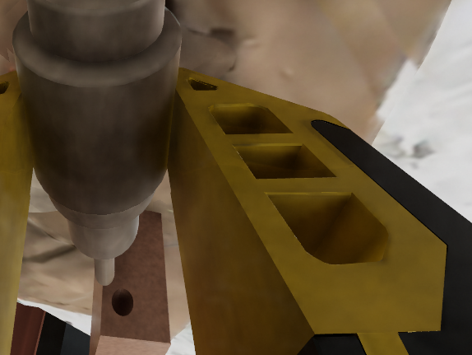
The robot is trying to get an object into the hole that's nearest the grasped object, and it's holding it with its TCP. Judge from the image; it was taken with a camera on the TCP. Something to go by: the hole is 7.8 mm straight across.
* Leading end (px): (104, 274)
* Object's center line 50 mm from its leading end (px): (102, 185)
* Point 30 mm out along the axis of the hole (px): (135, 261)
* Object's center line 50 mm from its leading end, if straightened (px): (123, 193)
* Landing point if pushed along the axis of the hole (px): (102, 283)

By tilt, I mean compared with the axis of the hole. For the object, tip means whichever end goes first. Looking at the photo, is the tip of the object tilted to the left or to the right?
To the right.

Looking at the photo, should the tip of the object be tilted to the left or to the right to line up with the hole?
To the left.

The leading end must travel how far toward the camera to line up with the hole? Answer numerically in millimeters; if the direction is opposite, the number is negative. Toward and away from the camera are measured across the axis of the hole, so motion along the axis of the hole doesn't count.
+2.6

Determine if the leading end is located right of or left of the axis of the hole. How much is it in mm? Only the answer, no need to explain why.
Left, 8.2 mm

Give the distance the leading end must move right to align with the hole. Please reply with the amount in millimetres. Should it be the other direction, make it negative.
+8.2
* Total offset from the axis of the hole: 8.6 mm
